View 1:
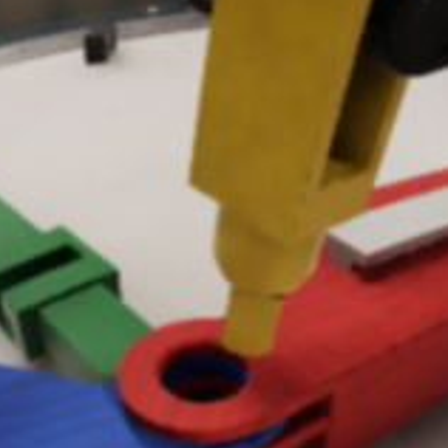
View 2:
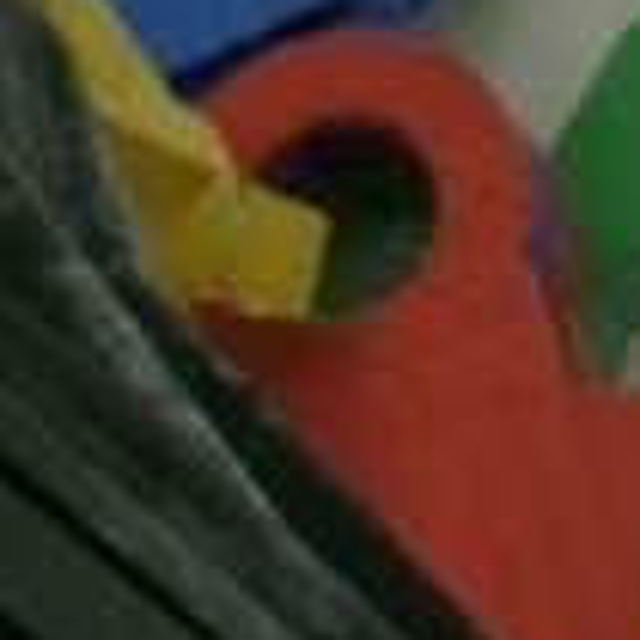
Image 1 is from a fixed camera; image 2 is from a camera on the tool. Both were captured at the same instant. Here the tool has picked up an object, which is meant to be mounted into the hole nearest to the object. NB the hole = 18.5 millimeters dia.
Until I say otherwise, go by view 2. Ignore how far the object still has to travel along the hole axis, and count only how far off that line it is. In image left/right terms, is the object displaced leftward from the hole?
Yes

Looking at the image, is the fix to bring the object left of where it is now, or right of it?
The fix is to bring it right.

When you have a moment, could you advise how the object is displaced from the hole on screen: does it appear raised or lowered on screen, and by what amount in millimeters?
Lowered, 7 mm

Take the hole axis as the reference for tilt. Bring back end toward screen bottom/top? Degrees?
Toward screen top, 6°

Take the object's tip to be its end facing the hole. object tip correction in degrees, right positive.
-6
